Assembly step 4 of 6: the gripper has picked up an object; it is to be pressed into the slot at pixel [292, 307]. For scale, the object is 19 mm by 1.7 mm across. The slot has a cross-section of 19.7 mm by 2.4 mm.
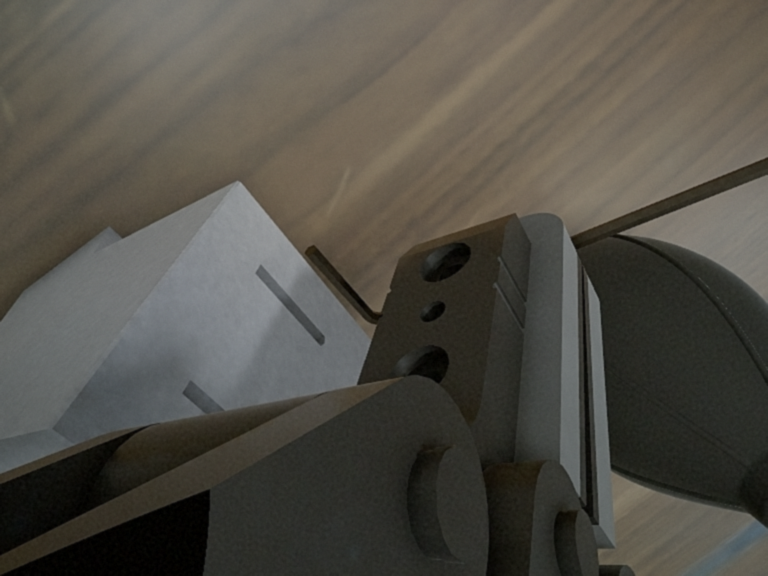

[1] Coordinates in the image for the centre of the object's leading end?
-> (338, 292)
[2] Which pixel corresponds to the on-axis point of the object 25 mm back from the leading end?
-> (496, 224)
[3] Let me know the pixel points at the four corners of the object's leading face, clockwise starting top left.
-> (300, 250), (371, 321), (371, 330), (299, 259)
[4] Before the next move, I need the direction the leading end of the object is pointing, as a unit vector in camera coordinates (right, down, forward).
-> [-0.86, 0.36, 0.37]
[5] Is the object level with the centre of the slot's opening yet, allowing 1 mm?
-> No
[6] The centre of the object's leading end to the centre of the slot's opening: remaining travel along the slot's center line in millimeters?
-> 18 mm
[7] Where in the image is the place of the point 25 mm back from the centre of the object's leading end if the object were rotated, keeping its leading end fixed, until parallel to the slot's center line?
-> (493, 244)
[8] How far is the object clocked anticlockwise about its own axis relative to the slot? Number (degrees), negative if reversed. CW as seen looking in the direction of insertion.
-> +11
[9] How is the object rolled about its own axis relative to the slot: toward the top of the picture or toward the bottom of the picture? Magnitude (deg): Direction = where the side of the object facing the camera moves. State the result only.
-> 11° down
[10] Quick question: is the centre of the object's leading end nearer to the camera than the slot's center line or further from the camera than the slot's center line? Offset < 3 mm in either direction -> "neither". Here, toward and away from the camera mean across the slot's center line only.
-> Nearer
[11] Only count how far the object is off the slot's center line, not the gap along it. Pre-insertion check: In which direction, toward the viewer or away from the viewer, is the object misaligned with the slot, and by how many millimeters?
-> Toward the viewer, 10 mm
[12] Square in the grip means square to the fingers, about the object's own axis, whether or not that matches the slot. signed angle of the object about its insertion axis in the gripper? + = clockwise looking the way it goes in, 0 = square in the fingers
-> -10°
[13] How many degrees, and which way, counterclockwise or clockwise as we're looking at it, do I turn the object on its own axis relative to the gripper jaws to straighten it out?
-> 10 degrees clockwise
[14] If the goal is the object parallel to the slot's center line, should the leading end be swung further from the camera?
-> Yes
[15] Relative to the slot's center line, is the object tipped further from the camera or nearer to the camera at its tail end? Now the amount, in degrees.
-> 10° further
